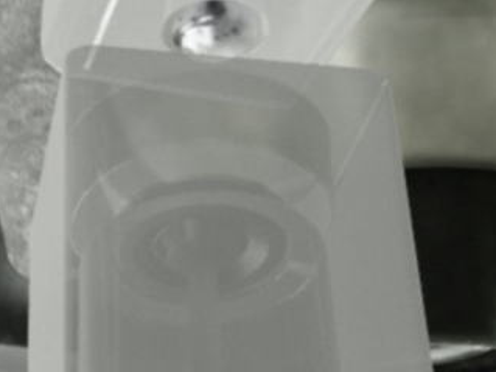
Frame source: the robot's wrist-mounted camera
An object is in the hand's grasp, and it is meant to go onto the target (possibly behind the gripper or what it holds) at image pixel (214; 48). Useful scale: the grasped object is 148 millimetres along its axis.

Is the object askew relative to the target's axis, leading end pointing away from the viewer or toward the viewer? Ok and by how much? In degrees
8.5 deg away
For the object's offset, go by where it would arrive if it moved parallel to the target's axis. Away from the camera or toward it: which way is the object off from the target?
away
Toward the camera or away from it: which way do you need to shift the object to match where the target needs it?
Toward
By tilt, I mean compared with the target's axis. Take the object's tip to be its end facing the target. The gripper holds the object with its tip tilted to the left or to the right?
The tip is tilted to the left.
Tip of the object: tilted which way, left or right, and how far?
3.2° to the left
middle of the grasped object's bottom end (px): (195, 160)
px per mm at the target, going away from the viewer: 3.8
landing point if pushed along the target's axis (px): (196, 74)
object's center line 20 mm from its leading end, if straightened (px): (193, 277)
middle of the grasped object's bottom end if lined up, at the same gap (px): (213, 136)
